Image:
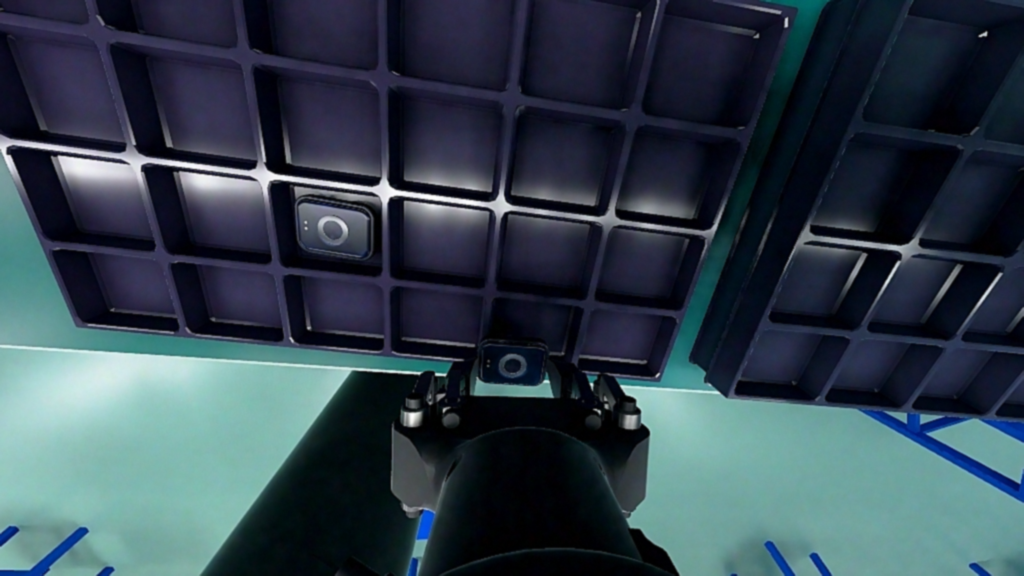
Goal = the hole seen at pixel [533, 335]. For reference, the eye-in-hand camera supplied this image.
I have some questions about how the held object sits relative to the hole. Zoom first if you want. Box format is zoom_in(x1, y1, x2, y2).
zoom_in(380, 230, 630, 480)
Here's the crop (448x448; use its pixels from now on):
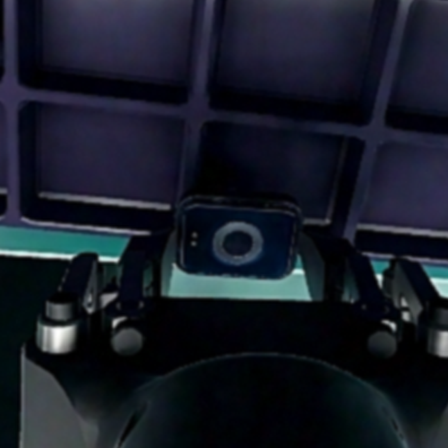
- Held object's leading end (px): (237,228)
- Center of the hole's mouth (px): (275,189)
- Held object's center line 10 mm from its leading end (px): (237,242)
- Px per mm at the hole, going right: 2.4
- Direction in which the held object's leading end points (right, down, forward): [-0.02, -0.37, 0.93]
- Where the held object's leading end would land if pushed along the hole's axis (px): (236,220)

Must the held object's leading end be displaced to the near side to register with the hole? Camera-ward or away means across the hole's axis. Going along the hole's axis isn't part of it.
Yes

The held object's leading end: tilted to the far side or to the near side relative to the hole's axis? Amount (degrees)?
0°

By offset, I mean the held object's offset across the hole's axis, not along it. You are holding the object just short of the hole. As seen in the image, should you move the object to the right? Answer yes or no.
Yes

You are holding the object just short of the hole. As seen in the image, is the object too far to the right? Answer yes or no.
No

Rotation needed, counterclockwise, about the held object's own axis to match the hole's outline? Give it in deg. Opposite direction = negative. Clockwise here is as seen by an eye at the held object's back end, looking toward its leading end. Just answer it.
-2
